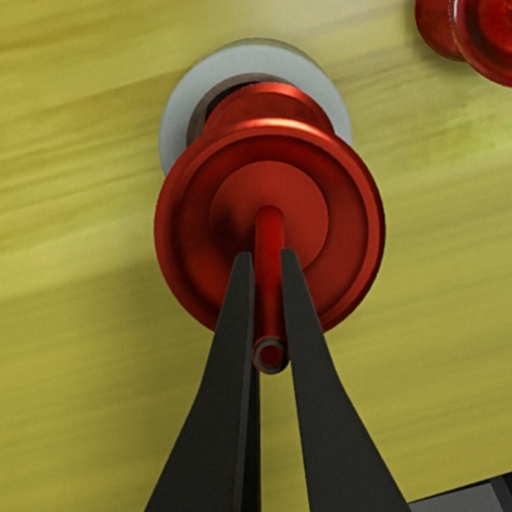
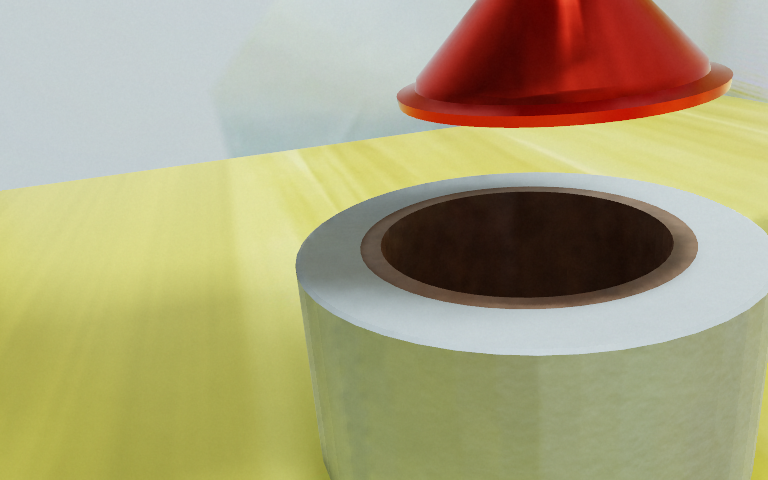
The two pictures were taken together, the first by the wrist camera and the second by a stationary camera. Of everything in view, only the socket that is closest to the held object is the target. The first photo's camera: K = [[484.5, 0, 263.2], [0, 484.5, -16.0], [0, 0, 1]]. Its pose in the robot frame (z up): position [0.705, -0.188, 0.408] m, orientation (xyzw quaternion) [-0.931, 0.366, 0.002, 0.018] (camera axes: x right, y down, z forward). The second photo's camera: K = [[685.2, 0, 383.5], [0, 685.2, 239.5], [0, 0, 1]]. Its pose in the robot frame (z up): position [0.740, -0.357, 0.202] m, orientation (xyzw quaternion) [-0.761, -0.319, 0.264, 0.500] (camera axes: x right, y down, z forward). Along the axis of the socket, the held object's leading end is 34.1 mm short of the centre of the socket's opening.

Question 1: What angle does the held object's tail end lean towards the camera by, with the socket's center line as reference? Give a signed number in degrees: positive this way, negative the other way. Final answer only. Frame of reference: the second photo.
+0.8
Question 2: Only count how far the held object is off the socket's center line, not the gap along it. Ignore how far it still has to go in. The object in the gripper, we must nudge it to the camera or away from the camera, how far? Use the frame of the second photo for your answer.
Away from the camera, 6.3 mm.
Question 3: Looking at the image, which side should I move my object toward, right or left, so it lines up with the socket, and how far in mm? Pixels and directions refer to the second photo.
Left, 7.3 mm
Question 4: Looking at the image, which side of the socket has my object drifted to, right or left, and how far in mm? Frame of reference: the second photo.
Right, 7.3 mm
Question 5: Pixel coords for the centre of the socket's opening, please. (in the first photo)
(255, 142)
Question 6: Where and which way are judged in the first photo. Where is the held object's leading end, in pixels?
(268, 150)
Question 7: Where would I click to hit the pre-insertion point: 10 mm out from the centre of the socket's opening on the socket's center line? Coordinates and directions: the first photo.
(254, 148)
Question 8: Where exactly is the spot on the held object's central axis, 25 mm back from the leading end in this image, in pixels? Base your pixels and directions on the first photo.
(268, 170)
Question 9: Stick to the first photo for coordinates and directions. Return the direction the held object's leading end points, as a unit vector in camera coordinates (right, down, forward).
[0.01, 0.01, 1.00]
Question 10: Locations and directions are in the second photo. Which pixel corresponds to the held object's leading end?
(555, 89)
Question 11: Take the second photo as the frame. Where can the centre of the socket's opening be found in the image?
(521, 234)
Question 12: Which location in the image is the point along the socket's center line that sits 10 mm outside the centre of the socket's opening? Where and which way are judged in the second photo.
(520, 193)
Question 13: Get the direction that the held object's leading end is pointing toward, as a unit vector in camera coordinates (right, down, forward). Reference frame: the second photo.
[0.11, 0.92, 0.37]
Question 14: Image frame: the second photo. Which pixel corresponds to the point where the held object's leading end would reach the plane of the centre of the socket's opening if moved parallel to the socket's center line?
(554, 244)
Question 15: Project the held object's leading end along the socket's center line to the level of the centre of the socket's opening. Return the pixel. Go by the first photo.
(269, 130)
